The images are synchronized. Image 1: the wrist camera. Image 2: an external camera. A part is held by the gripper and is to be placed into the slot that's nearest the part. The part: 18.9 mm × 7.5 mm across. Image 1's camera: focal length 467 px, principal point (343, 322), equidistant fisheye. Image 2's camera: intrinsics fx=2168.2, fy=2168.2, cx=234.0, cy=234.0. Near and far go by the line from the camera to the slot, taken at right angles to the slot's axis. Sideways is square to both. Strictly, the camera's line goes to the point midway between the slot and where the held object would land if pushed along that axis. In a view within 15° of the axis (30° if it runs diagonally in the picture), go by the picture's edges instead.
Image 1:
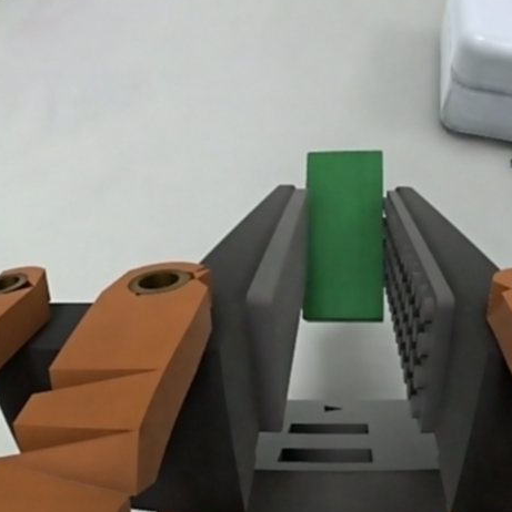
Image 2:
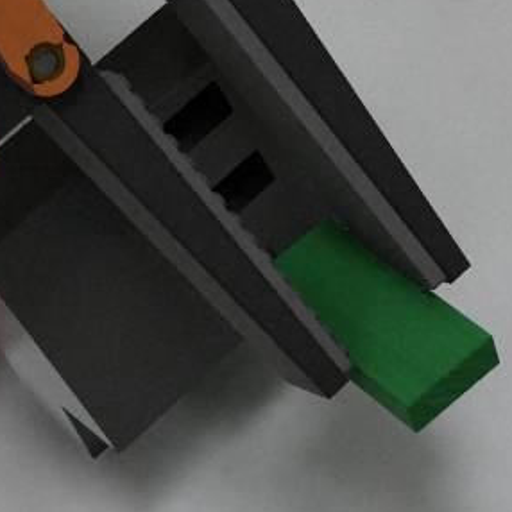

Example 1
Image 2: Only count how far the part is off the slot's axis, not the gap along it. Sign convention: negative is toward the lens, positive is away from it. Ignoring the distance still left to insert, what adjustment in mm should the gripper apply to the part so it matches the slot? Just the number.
1
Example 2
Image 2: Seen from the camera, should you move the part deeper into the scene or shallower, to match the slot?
Deeper
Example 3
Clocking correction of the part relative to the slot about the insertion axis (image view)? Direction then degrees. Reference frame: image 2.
CCW 5 deg
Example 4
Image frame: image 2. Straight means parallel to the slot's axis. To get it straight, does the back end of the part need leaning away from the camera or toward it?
Toward the camera
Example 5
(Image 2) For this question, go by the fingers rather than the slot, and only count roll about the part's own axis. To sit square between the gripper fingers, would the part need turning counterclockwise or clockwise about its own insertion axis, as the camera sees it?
Counterclockwise
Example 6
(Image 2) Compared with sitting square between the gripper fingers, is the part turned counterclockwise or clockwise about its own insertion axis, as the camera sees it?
Clockwise
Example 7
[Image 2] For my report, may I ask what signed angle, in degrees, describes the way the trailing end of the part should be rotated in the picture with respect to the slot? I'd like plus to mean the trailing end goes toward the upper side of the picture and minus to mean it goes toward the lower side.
+5°
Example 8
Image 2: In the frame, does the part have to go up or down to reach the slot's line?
It has to go up in the frame.
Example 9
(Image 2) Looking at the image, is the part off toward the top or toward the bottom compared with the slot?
It's off toward the bottom of the image.
